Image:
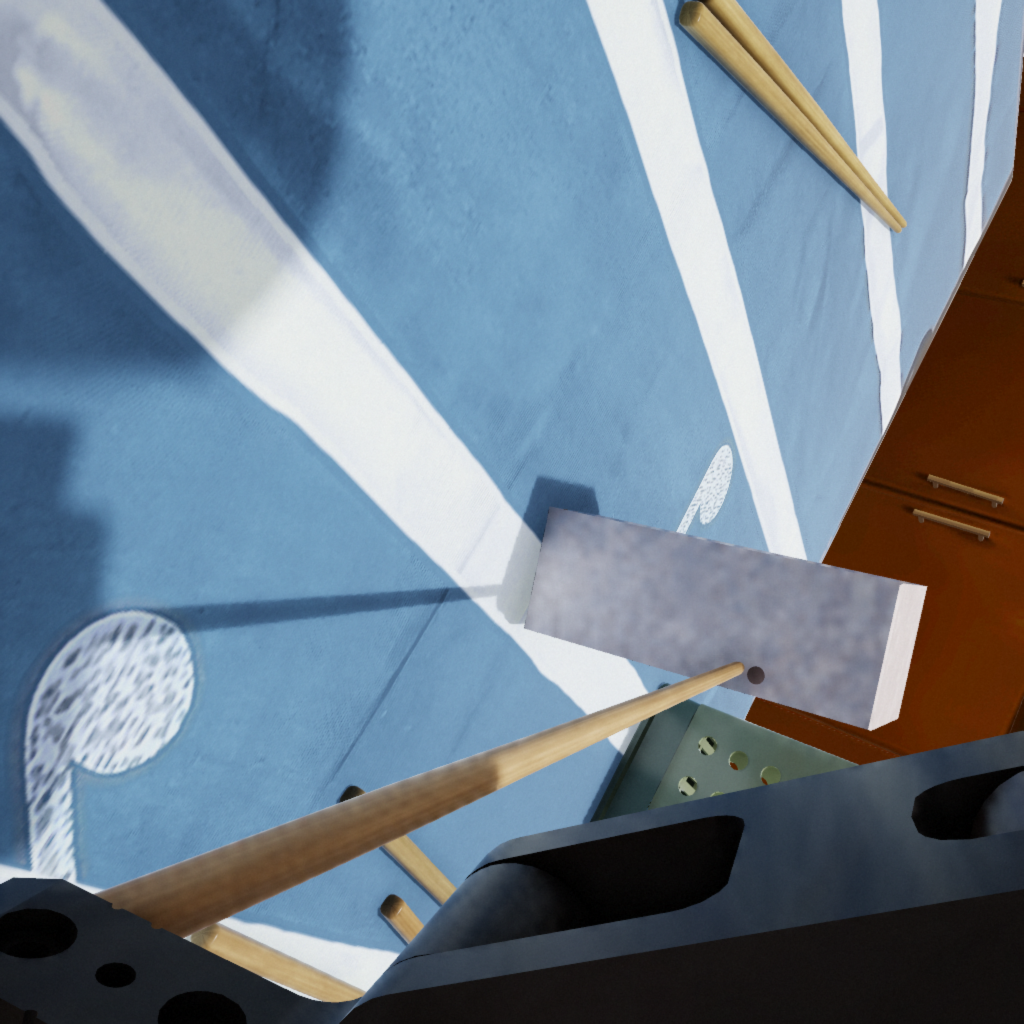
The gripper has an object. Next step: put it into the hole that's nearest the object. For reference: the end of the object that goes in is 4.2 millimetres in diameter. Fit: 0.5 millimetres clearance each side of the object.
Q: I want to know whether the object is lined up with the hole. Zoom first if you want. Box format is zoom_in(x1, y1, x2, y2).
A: zoom_in(700, 610, 800, 710)
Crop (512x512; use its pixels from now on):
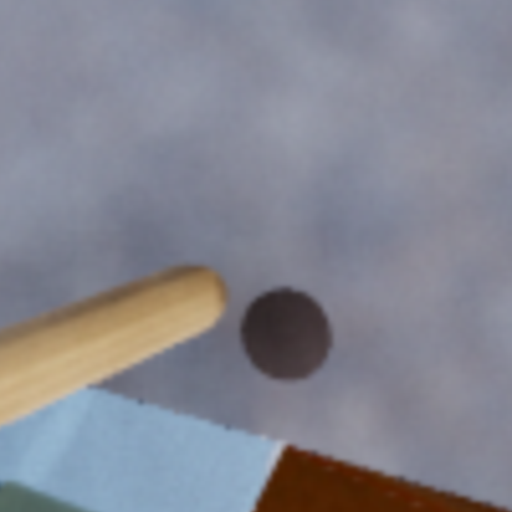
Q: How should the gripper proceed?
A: Swing the object's rear end 5 degrees up in the image, pivoting on its leading end. Shift the object 3.0 mm down in the image and 3.7 mm towards the camera. Then push it straight in.
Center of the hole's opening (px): (286, 334)
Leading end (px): (205, 291)
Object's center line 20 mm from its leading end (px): (85, 341)
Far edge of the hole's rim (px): (241, 341)
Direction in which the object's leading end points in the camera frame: [0.50, 0.00, 0.86]
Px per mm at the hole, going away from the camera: 17.5
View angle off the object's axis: 20 degrees
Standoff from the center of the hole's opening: 1.2 mm
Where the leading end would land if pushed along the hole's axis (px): (212, 290)
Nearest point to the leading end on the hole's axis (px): (279, 336)
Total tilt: 5 degrees
